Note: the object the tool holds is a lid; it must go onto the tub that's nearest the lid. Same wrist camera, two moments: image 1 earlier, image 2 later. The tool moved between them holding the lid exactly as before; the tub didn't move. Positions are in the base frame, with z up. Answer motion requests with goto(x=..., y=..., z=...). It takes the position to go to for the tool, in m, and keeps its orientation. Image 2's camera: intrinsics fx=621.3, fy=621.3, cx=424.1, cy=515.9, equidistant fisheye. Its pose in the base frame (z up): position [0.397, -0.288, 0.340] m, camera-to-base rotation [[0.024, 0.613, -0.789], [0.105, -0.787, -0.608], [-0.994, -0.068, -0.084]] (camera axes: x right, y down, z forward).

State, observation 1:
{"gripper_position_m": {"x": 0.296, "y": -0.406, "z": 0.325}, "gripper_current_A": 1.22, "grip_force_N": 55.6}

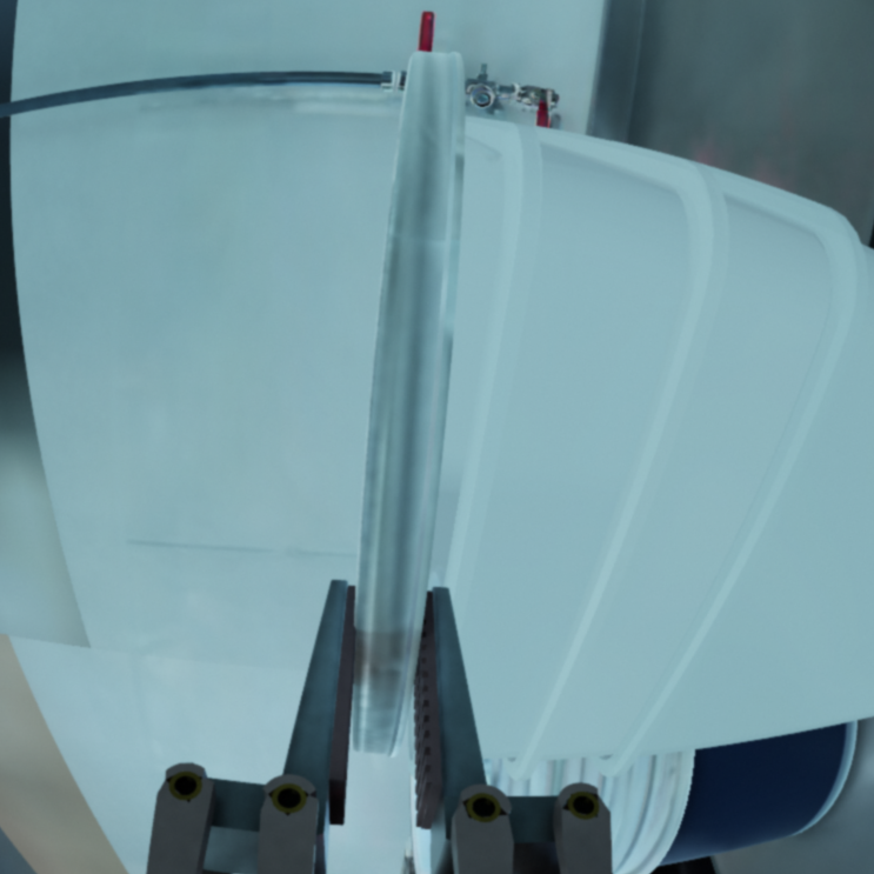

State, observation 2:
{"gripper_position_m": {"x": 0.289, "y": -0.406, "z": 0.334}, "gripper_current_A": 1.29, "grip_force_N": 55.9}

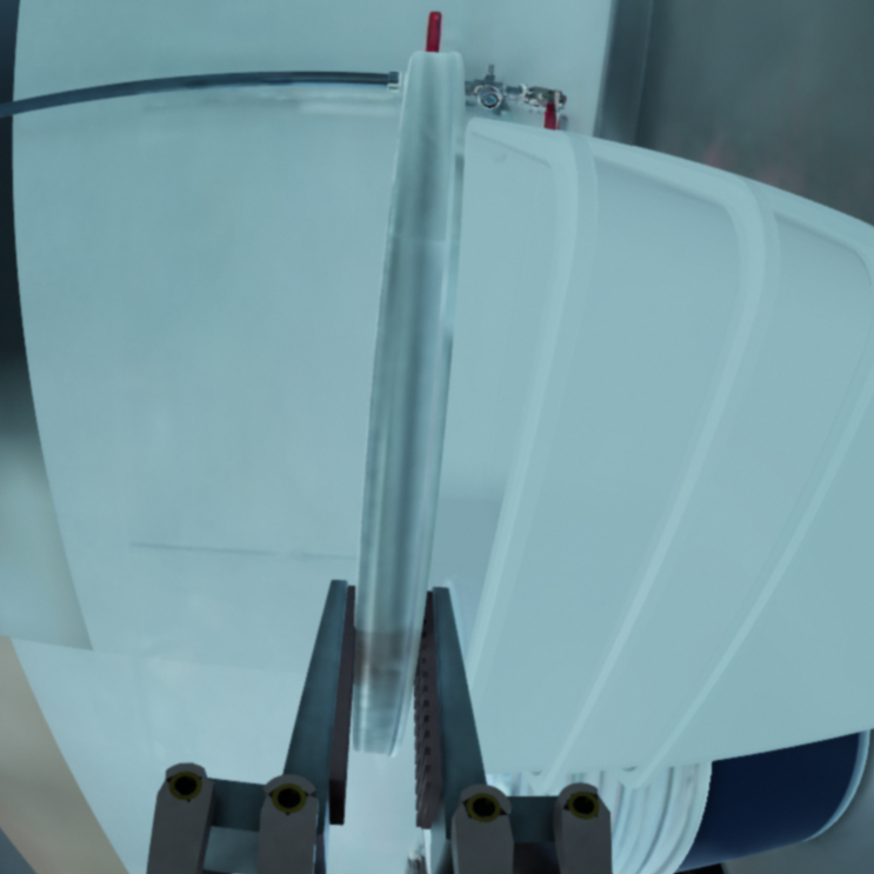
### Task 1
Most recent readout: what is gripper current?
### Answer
1.29 A
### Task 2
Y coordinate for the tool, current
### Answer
-0.406
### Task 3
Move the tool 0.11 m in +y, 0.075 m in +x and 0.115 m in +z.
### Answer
goto(x=0.364, y=-0.296, z=0.449)
